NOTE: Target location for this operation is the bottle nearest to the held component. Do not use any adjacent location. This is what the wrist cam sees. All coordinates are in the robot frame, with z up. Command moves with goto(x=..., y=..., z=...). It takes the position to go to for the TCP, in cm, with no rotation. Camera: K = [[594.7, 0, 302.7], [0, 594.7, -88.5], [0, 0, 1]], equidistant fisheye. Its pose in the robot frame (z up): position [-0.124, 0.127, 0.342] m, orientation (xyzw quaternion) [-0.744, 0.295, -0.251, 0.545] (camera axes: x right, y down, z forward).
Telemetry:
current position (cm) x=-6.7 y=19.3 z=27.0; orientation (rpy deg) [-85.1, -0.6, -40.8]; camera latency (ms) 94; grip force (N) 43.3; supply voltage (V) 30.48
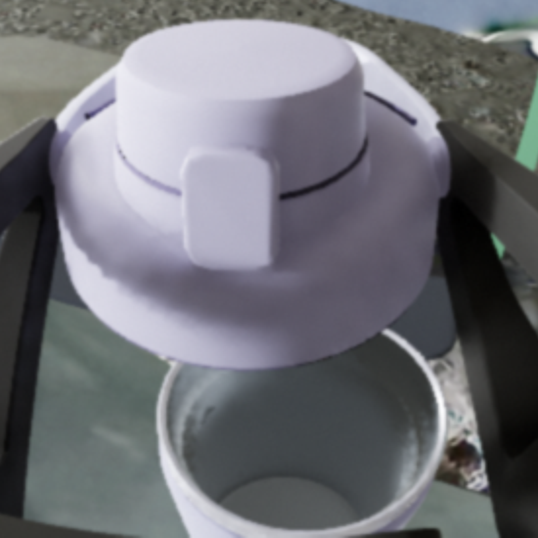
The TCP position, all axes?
x=-6.7 y=19.3 z=27.0
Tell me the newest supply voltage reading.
30.48 V
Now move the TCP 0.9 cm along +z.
goto(x=-6.7, y=19.3, z=27.9)
